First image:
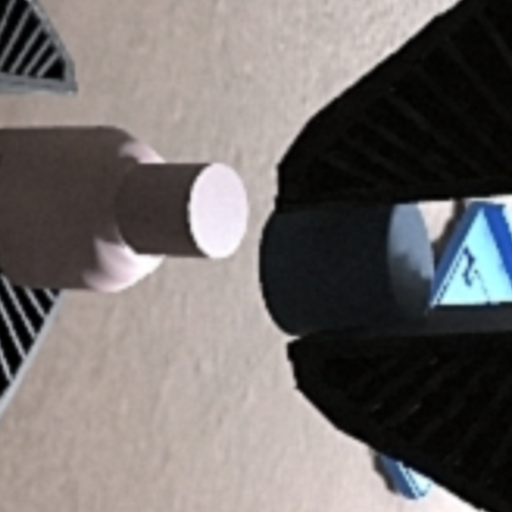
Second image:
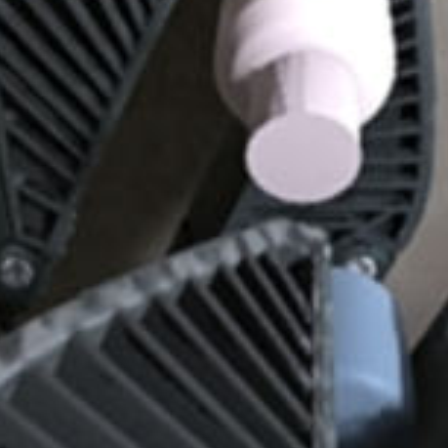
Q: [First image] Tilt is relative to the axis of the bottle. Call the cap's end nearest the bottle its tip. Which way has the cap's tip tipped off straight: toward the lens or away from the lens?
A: Toward the lens, by 8°.
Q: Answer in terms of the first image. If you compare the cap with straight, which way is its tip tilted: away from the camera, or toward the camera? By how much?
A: Toward the camera, 8 degrees
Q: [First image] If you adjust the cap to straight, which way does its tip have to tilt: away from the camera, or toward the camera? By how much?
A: Away from the camera, 8 degrees
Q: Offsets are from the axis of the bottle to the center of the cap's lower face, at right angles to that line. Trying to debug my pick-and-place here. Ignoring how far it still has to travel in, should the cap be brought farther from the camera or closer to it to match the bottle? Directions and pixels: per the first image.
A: Farther
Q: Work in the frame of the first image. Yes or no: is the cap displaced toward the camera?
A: Yes
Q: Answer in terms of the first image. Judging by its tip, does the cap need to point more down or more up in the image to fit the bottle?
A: up
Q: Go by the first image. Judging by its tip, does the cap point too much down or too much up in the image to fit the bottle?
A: down
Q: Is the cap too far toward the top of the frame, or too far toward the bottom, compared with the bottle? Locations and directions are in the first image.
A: Too far toward the bottom
